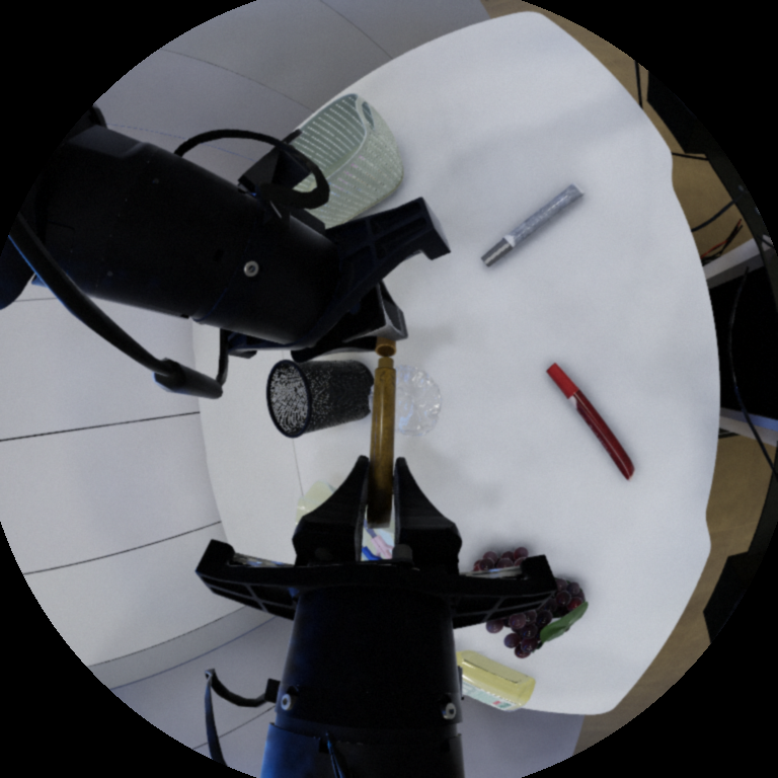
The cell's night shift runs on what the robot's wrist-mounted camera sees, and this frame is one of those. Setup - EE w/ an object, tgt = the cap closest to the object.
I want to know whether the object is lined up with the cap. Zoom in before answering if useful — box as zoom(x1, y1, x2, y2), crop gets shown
zoom(340, 310, 450, 420)
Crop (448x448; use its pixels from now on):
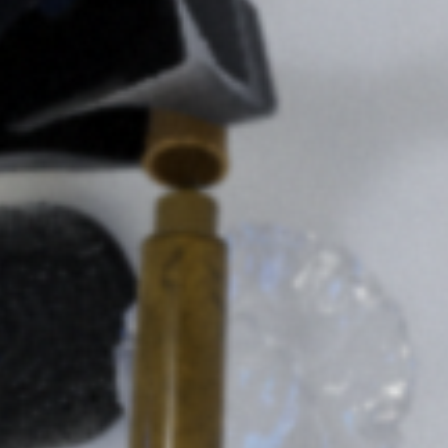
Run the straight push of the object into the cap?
Not yet. Swing the object's tail end 7° toward the camera, pivoting on its leading end. Then push it straight in.
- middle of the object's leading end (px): [188, 177]
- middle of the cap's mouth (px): [186, 166]
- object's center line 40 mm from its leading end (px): [178, 406]
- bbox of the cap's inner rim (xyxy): [151, 145, 221, 187]
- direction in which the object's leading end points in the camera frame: [0.04, -0.92, 0.38]
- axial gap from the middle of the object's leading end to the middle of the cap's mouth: 2.5 mm
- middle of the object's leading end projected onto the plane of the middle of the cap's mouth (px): [189, 165]
